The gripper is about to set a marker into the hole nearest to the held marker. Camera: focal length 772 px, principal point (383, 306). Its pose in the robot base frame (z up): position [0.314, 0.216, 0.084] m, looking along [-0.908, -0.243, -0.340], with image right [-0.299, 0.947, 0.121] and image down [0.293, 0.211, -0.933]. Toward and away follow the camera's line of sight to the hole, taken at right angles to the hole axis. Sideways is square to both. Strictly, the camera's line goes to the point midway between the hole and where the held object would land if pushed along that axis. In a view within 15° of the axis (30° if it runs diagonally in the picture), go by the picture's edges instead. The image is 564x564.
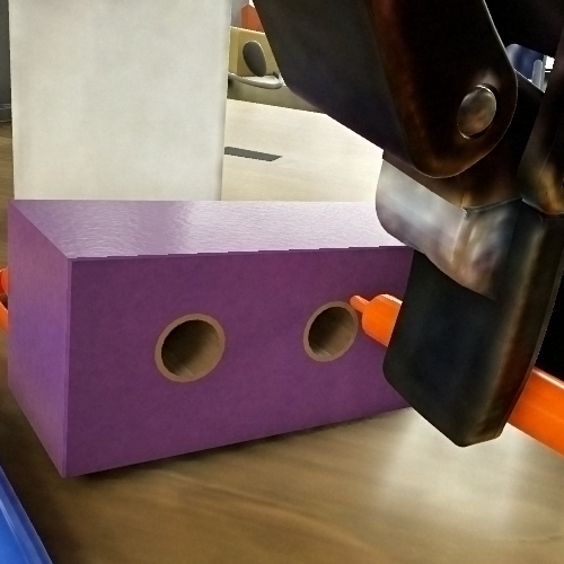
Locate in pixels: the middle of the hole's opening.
(331, 331)

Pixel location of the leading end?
(352, 299)

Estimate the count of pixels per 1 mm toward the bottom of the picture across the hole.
4.9

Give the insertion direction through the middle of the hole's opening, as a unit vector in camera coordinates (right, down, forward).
[-0.60, -0.34, 0.72]

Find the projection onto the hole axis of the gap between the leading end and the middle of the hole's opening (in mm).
5.1

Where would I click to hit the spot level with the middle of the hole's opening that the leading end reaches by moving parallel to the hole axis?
(338, 291)

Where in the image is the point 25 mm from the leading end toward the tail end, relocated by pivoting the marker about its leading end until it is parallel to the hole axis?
(434, 347)

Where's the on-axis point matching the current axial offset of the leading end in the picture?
(345, 340)

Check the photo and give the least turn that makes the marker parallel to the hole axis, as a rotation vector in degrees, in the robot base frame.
[-1, 1, 0]

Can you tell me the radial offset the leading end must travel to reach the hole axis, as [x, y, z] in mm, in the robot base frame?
[0.6, -0.4, -8.8]

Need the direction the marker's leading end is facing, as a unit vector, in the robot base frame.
[-0.58, -0.81, -0.02]

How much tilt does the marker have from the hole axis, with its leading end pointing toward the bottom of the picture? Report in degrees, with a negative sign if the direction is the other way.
+1

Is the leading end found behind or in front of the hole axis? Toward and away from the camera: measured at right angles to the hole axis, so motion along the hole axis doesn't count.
in front

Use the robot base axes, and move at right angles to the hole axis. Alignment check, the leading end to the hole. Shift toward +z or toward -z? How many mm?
8.8 mm -z
